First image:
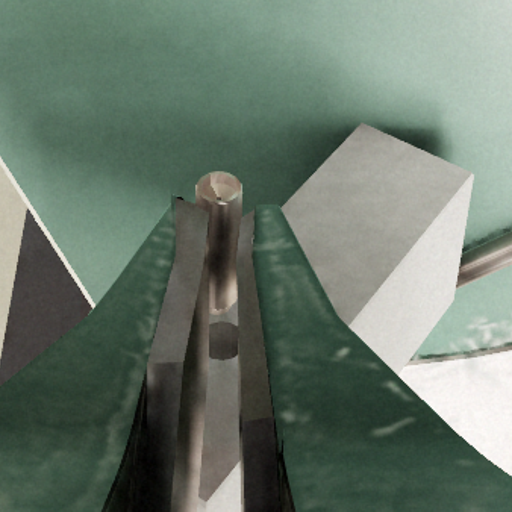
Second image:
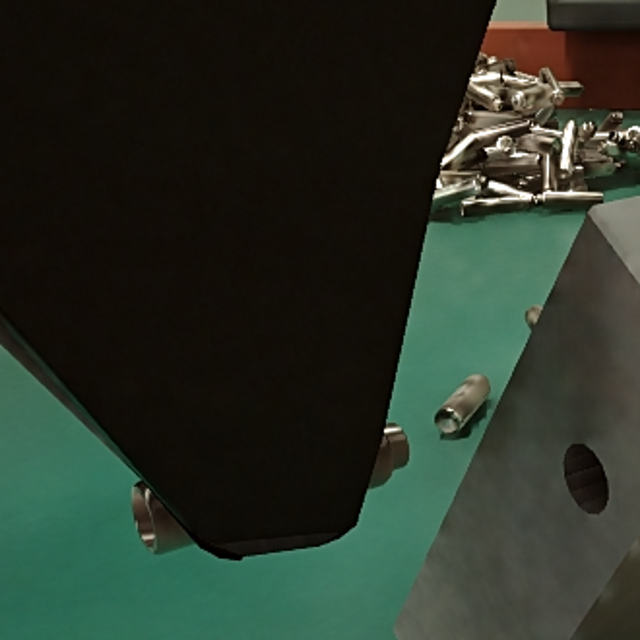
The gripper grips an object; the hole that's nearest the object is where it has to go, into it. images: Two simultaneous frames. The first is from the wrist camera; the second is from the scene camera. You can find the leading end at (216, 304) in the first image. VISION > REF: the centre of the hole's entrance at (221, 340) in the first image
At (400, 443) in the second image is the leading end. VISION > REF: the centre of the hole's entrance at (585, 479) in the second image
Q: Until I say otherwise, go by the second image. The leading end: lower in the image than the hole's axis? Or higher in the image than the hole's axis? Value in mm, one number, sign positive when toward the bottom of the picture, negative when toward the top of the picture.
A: -8

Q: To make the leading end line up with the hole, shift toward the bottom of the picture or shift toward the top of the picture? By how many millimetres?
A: Down, 8 mm

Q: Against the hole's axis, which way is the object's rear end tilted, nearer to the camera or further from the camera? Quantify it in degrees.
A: Further, 1.2°

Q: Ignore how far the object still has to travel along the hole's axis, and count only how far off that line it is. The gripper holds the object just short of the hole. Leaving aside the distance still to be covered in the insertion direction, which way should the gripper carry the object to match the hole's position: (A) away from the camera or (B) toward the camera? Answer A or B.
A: A
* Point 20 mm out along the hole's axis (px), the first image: (220, 244)
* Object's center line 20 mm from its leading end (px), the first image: (219, 192)
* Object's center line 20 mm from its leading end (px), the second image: (157, 516)
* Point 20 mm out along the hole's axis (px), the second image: (392, 547)
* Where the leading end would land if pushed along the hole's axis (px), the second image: (584, 387)
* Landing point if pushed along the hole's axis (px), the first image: (218, 394)
